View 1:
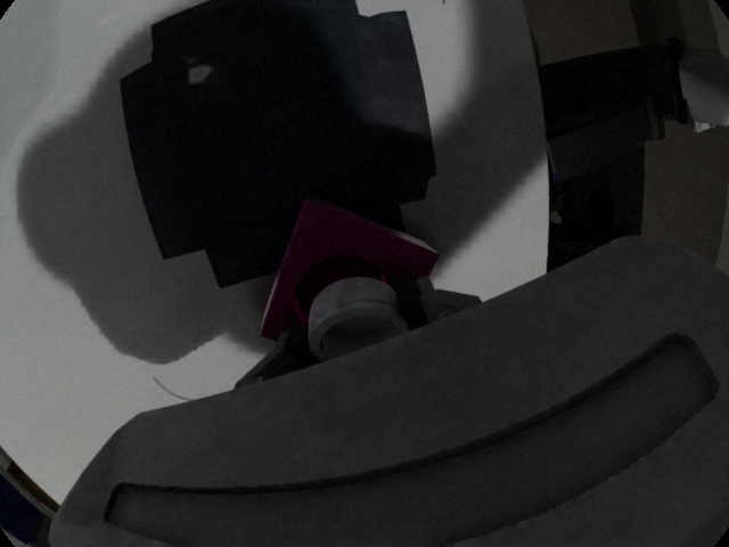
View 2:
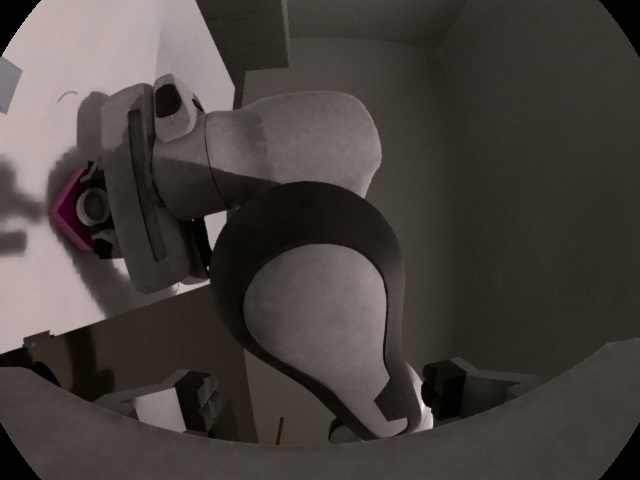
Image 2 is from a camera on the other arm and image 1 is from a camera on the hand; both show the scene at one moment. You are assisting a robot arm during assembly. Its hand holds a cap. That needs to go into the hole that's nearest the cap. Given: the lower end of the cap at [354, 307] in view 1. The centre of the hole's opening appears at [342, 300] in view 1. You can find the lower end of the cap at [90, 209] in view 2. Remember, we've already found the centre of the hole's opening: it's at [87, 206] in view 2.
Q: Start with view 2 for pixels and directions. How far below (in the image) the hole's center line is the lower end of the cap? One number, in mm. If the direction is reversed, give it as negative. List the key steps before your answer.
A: Leading end at [90, 209], hole at [87, 206]
Gap along the axis ≈ 7.6 mm
Pushed straight in, it lands at [86, 209]
Its miss has a component of 3.5 px toward the bottom of the picture
Scale that way ≈ 0.89 px/mm
Offset = 3.5 / 0.89 = 3.9 mm
=> 3.9

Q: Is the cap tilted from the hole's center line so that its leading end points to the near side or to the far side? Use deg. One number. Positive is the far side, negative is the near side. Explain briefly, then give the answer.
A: Leading end at [90, 209]
10 mm back along its center line: [93, 207]
If it were straight, that would be at [95, 208]
The difference has a component of 1.8 px to the near side
At about 0.62 px/mm, that's 1.8 / 0.62 = 2.9 mm
Its back end leans asin(2.9 / 10) = 17° that way, so its leading end points to the far side
=> 17

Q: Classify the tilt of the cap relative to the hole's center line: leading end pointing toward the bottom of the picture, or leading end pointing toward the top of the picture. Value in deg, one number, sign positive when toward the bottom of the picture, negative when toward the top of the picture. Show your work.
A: Leading end at [90, 209]
10 mm back along its center line: [93, 207]
If it were straight, that would be at [95, 208]
The difference has a component of 1.5 px toward the top of the picture
At about 0.93 px/mm, that's 1.5 / 0.93 = 1.6 mm
Its back end leans asin(1.6 / 10) = 9° that way, so its leading end points toward the bottom of the picture
=> 9
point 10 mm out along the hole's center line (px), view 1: [345, 310]
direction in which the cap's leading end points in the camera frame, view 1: [-0.14, -0.65, 0.74]
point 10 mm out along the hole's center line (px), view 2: [92, 205]
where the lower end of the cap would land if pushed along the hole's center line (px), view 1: [352, 299]

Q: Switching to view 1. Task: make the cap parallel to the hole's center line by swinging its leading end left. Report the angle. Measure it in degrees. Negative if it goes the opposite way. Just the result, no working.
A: 6

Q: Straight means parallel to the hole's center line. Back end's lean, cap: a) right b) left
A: b
